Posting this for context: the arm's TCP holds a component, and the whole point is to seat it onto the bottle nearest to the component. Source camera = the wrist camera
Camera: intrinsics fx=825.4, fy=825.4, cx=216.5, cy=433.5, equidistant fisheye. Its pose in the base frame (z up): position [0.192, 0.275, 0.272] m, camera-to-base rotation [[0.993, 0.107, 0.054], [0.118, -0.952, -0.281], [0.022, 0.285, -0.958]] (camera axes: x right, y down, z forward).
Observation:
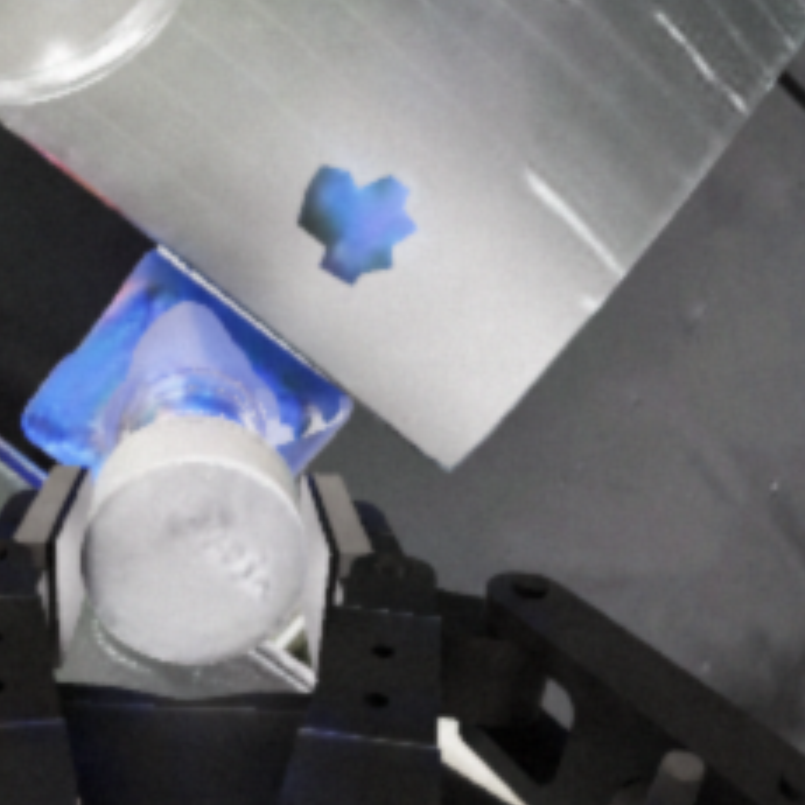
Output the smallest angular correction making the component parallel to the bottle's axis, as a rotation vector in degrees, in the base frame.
[-1, 0, 0]
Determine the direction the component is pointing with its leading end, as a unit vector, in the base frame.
[0.00, 0.02, -1.00]
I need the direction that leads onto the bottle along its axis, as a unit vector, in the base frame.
[0.00, 0.00, -1.00]
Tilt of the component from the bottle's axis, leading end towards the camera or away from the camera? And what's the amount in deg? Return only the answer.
0.9 degrees towards
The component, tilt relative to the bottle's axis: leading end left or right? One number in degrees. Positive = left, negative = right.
-0.1
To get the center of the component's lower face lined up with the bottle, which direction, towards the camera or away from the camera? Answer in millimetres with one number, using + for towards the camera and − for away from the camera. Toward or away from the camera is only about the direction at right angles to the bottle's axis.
-3.1
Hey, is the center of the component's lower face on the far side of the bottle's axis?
No
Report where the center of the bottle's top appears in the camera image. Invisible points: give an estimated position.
[196, 477]
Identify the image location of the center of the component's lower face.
[195, 515]
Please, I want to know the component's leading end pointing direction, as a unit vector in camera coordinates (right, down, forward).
[-0.02, -0.30, 0.95]
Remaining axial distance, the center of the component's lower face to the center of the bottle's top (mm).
31.0 mm
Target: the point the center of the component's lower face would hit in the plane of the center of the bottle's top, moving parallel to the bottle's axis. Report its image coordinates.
[195, 464]
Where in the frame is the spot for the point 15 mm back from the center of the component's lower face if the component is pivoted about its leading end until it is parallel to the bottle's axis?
[194, 547]
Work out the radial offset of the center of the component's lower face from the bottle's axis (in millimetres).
3.1
